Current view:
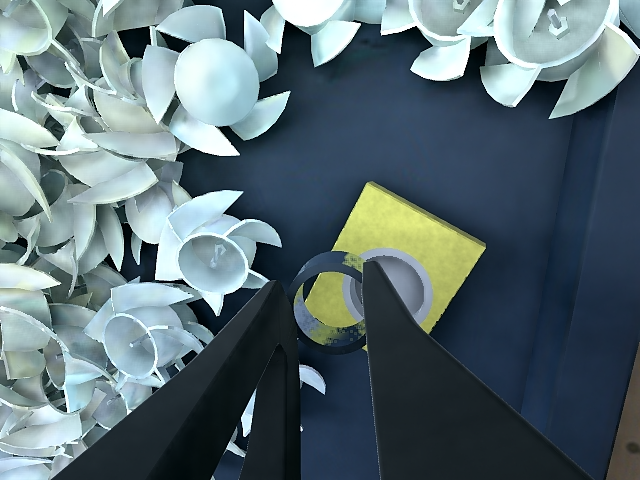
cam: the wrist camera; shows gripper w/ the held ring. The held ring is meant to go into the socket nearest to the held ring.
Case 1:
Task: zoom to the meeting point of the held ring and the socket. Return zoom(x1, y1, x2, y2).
zoom(240, 110, 500, 370)
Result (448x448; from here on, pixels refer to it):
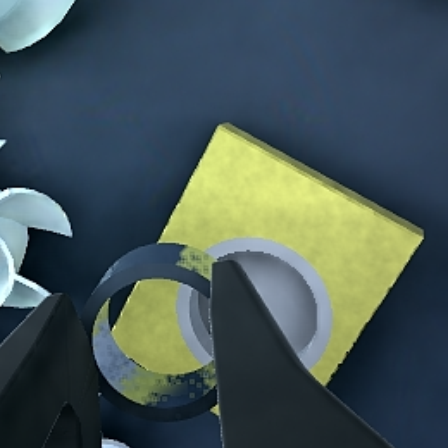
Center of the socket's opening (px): x=251, y=313
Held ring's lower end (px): x=168, y=316
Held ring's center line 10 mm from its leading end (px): x=160, y=341
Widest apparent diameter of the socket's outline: 132 px
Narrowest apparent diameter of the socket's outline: 120 px

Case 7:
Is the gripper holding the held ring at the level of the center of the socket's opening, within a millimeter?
No
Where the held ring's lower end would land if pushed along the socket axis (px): x=220, y=265

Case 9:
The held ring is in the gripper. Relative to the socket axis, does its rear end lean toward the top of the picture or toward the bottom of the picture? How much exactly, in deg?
Down, 1.8 degrees

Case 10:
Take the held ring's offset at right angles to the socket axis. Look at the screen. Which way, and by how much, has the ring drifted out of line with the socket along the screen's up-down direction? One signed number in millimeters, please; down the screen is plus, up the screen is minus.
-9.1 mm

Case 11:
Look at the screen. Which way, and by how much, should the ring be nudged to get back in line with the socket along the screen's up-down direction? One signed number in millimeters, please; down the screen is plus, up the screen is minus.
+9.1 mm

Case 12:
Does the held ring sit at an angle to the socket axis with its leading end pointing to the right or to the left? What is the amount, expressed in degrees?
Left, 11.0 degrees

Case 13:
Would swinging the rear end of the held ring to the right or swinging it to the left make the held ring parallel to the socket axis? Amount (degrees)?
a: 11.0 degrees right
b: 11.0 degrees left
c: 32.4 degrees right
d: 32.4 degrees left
b
